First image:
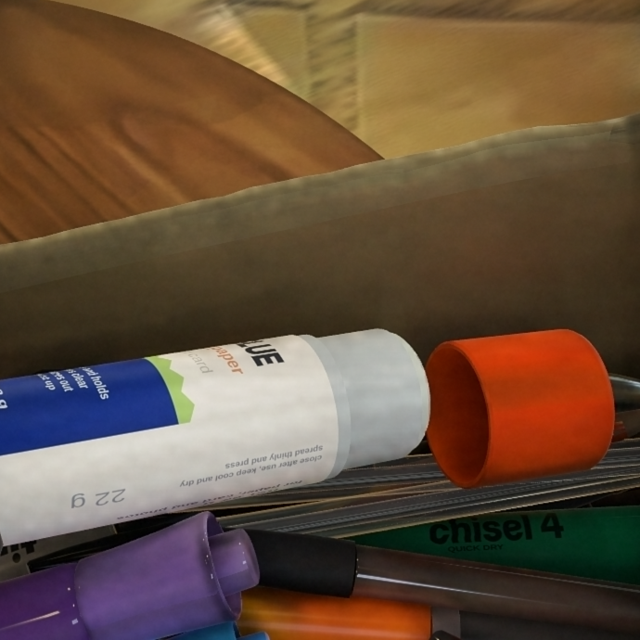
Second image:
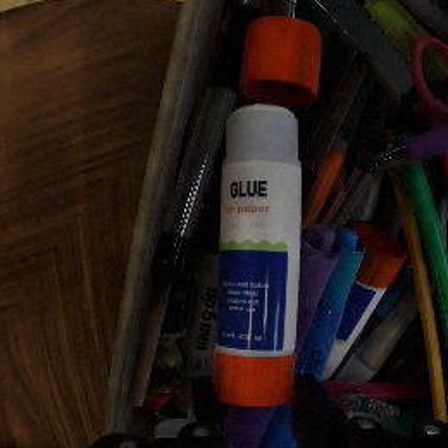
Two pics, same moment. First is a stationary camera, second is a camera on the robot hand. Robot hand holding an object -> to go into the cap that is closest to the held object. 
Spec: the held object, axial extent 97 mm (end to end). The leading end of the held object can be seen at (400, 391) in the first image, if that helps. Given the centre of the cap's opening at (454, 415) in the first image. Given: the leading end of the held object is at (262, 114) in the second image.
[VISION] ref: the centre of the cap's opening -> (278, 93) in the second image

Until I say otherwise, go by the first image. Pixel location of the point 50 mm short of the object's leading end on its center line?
(144, 433)
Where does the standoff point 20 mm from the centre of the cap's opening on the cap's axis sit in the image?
(354, 427)
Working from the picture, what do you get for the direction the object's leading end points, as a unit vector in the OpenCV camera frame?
[0.90, -0.10, 0.43]
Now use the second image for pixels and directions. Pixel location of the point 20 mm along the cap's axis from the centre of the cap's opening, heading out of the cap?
(273, 146)
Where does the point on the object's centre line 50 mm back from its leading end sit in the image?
(261, 258)
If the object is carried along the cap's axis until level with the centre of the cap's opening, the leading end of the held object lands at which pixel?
(264, 89)
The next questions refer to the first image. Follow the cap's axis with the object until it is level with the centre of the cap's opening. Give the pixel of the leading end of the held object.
(447, 385)
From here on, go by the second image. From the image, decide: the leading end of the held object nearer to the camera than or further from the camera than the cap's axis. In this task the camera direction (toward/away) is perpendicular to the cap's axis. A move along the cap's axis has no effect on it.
Nearer
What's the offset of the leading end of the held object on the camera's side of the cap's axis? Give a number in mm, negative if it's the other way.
3.0
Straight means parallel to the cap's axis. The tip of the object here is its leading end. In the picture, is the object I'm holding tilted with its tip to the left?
Yes
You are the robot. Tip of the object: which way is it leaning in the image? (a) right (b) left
b
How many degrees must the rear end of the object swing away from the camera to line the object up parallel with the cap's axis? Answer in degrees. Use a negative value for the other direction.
2
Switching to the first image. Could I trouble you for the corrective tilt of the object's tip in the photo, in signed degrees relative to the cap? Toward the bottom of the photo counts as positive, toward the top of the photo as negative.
+3°
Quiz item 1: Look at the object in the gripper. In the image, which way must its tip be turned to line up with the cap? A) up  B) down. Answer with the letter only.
B
